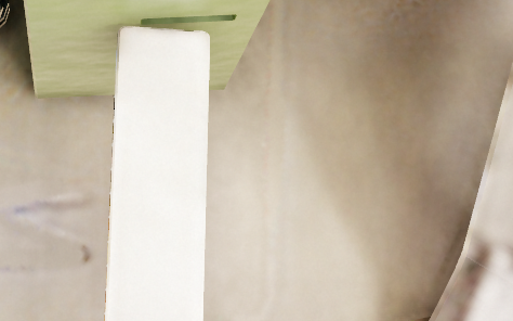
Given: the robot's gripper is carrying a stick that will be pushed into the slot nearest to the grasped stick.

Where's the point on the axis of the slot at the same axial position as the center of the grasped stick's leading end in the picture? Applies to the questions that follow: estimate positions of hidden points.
[189, 27]

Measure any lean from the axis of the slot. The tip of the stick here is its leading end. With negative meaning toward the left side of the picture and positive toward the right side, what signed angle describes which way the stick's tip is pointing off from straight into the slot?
+7°

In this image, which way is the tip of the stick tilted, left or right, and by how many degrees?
Right, 7 degrees

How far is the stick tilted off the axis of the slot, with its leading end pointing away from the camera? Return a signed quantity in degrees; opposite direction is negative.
-8

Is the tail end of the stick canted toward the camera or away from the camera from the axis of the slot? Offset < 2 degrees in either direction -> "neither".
Away

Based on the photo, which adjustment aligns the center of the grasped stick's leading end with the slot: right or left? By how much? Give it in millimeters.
Right, 4.9 mm

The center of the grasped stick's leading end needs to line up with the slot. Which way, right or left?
Right

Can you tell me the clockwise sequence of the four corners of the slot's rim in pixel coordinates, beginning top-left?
[141, 18], [237, 14], [234, 20], [140, 24]

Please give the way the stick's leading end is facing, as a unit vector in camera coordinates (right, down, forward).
[0.05, -0.98, 0.20]

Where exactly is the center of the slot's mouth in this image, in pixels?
[188, 19]

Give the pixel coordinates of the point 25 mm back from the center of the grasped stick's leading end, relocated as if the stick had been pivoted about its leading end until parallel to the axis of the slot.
[174, 156]

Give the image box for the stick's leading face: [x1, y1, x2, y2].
[117, 25, 210, 33]

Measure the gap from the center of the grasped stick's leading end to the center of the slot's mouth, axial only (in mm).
1.7 mm

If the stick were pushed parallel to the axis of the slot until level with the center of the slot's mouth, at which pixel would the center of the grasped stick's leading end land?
[162, 21]

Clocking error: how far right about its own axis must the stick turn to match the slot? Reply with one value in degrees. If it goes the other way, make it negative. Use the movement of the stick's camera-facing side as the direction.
-3

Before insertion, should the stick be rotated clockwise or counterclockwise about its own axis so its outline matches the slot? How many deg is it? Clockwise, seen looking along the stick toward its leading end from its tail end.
Counterclockwise, 3 degrees
